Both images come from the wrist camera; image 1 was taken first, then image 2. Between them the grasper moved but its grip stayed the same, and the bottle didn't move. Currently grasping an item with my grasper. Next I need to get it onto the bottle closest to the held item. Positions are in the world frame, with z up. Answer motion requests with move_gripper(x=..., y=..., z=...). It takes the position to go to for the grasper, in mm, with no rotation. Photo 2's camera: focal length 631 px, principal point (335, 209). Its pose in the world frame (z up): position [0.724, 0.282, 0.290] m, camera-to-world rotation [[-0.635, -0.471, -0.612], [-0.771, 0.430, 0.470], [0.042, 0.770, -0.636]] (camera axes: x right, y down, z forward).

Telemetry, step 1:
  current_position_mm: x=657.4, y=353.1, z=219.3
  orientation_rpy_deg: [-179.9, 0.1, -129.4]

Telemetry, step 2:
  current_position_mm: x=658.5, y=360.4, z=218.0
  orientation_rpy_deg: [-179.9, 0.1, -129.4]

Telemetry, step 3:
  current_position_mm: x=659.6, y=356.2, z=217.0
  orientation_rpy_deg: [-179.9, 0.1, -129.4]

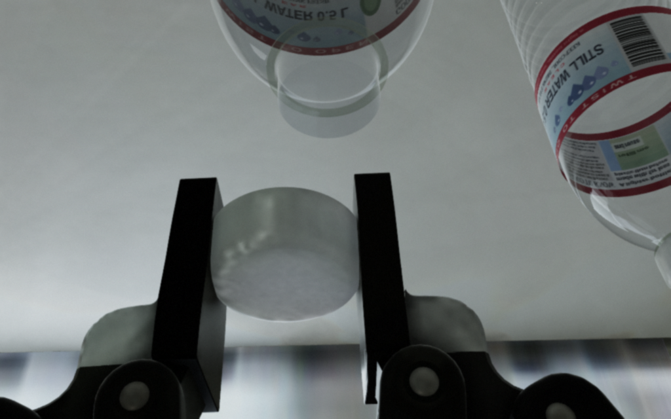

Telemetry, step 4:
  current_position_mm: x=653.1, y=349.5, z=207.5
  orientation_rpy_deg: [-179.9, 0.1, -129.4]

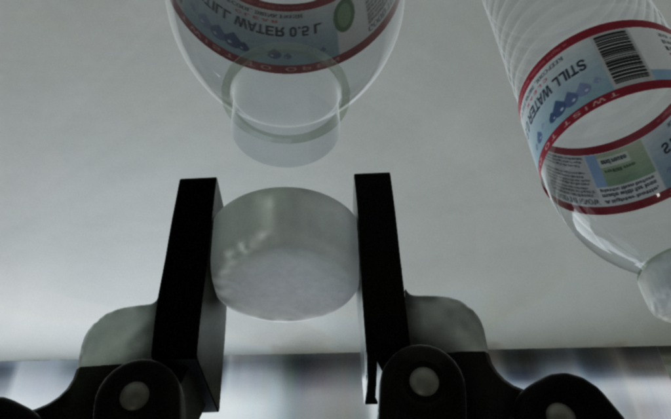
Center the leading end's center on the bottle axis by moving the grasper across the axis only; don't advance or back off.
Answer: move_gripper(x=657.8, y=345.4, z=207.5)

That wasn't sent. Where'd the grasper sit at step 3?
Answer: x=659.6, y=356.2, z=217.0
